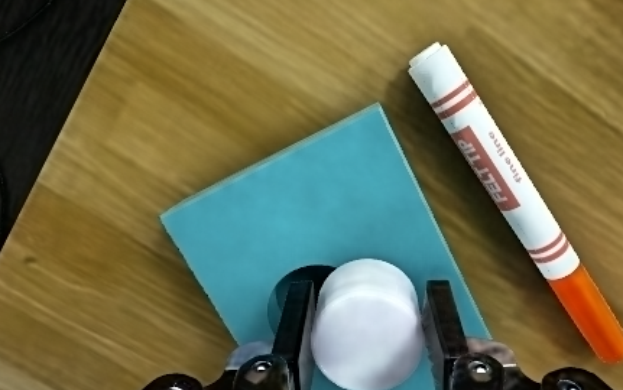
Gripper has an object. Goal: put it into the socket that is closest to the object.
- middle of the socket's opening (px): (319, 313)
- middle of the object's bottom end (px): (367, 305)
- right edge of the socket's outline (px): (371, 318)
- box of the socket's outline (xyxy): [267, 264, 372, 360]
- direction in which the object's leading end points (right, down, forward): [0.02, -0.25, 0.97]
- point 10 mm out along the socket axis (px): (316, 328)
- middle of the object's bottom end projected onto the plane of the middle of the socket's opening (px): (367, 304)
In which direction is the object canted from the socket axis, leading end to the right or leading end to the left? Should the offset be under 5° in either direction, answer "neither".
neither
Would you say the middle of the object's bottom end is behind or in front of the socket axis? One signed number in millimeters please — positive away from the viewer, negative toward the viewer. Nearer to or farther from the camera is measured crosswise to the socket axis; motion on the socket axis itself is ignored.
-5
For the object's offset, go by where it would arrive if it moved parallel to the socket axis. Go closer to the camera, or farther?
Farther.
